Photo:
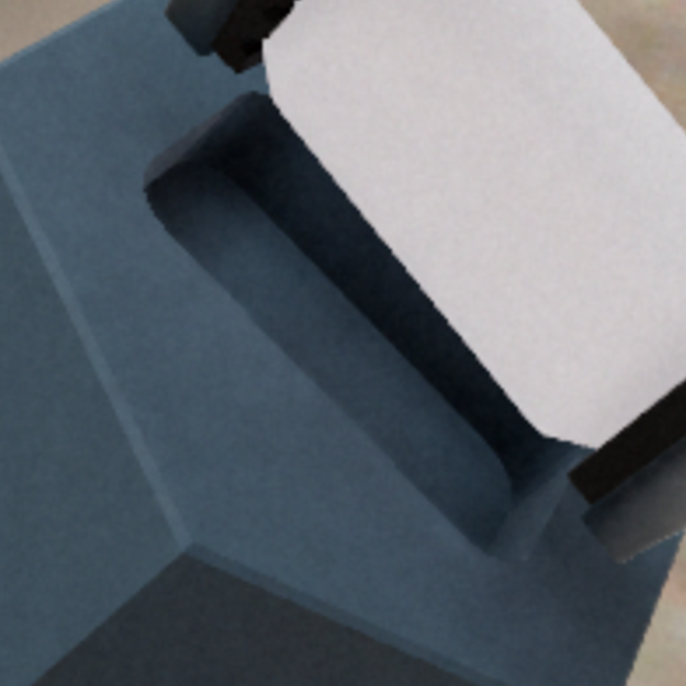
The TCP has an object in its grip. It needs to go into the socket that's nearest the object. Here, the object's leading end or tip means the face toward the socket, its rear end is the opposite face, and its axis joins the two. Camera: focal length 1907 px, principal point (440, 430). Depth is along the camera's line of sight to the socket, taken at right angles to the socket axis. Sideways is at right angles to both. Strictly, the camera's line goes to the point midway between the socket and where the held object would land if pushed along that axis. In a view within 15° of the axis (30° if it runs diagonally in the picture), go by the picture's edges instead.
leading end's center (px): (461, 238)
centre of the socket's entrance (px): (381, 316)
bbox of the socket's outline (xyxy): [119, 76, 598, 587]
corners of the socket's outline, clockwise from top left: (119, 183), (264, 76), (598, 425), (514, 587)
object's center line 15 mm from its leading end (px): (593, 114)
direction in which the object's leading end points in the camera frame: [-0.65, 0.56, 0.52]
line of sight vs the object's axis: 63 degrees
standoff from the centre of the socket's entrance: 11.6 mm
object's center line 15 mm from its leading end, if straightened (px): (595, 116)
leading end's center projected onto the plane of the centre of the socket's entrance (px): (366, 324)
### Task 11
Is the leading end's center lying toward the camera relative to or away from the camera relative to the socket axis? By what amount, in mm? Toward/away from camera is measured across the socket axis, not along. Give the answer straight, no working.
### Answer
toward, 2.8 mm
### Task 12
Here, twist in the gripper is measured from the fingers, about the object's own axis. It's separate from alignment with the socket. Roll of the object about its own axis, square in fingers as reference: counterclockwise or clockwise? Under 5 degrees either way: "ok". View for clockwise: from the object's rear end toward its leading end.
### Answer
ok
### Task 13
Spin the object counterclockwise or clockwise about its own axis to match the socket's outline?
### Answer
counterclockwise
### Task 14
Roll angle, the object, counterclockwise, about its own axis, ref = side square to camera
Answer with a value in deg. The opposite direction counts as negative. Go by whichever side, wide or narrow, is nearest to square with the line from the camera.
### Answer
-9
